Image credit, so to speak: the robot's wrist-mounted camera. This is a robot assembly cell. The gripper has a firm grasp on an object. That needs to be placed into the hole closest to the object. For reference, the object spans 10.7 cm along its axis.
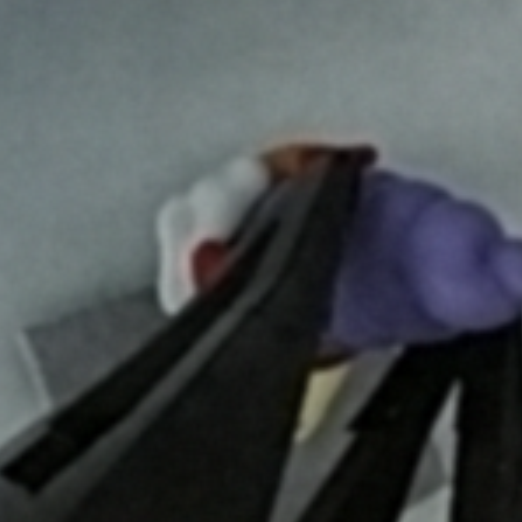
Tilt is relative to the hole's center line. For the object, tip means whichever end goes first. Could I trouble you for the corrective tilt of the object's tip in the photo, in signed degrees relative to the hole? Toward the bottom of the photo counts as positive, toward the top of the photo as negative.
+7.6°
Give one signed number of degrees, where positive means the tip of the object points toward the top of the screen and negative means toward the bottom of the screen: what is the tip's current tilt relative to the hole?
7.6
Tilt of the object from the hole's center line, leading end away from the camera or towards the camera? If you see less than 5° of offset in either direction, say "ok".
ok
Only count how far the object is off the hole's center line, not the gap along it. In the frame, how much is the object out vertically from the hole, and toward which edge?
30.1 mm, toward the top edge
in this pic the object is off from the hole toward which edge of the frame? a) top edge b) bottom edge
a
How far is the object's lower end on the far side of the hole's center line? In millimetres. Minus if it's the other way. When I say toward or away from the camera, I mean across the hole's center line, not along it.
-13.5
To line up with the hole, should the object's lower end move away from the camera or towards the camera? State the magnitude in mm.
13.5 mm away
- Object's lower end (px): (232,254)
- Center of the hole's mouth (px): (268,360)
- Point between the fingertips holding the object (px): (414,219)
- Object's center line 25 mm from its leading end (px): (266,255)
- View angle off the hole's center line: 19.9°
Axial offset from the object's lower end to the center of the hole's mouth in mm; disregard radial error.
Can't tell exactly at this size: roughly 23 to 48 mm. A closer look would help.
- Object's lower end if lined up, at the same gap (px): (305,359)
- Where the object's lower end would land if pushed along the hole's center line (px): (203,266)
